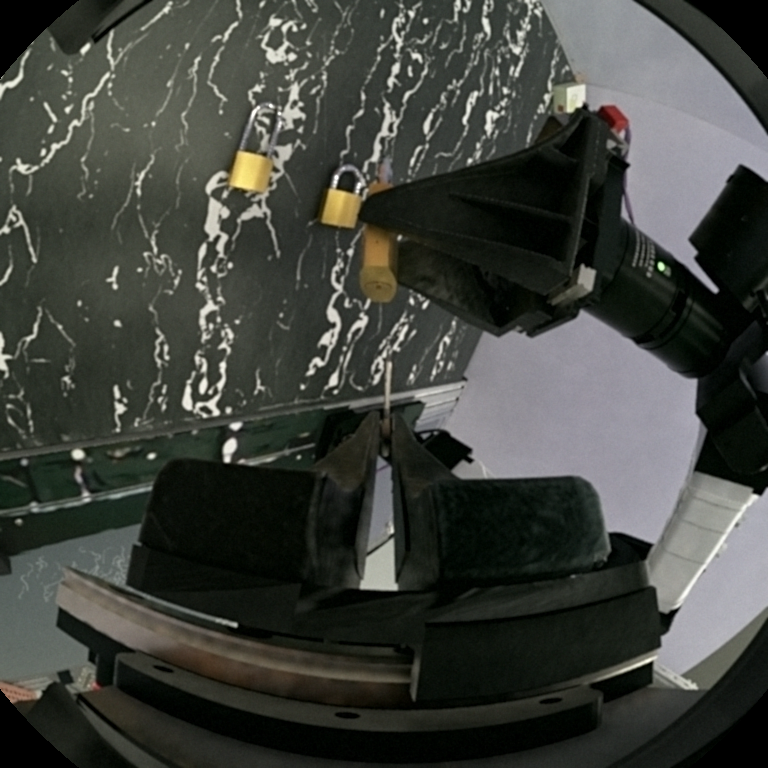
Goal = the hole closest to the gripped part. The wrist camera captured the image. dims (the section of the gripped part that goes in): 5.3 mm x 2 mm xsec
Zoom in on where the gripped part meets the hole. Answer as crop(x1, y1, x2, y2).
crop(290, 240, 480, 430)
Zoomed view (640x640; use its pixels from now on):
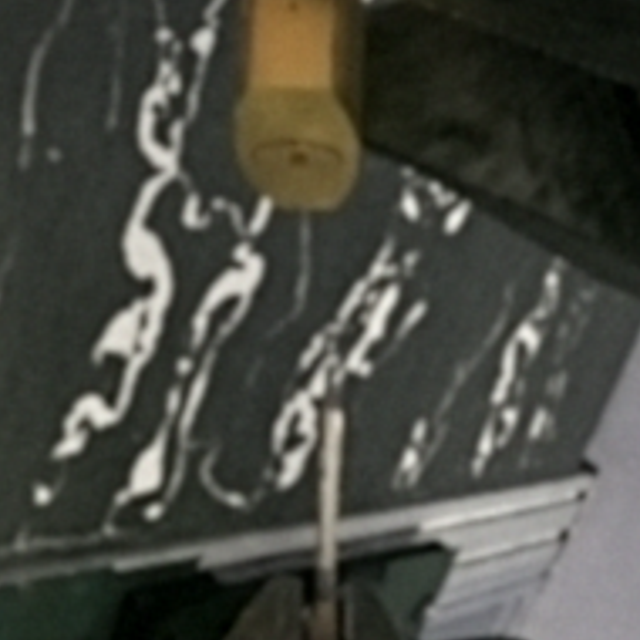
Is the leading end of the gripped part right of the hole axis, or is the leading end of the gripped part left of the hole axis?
right
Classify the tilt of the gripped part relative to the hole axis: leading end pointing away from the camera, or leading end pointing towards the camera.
towards
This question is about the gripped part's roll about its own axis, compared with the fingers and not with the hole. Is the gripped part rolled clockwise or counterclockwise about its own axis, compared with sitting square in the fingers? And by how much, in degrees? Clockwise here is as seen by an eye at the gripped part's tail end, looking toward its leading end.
Can't tell exactly from this view: probably between 10 degrees clockwise and 27 degrees counterclockwise. I'd look again from closer, or from another side.
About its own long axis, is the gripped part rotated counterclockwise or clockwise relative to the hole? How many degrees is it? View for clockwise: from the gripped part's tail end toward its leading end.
Can't tell exactly from this view: somewhere between 37 degrees clockwise and 0 degrees. A closer look or another angle would help.
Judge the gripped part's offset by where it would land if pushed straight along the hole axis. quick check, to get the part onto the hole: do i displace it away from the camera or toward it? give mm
away from the camera, 2 mm
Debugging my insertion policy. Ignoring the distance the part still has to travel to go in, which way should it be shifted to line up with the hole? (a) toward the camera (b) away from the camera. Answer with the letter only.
b
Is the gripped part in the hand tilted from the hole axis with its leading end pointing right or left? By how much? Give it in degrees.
0 degrees
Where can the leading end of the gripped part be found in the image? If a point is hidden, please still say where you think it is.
(332, 397)
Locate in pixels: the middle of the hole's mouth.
(297, 158)
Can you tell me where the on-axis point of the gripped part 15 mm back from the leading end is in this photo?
(327, 517)
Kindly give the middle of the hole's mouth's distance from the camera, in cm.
15.0 cm
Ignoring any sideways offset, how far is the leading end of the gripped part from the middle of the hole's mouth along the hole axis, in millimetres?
31 mm
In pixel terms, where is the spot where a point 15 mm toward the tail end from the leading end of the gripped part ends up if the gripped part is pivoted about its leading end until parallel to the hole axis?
(326, 518)
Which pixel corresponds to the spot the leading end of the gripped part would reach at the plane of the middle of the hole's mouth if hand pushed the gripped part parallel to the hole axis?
(343, 155)
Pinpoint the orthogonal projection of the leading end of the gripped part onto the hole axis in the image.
(284, 396)
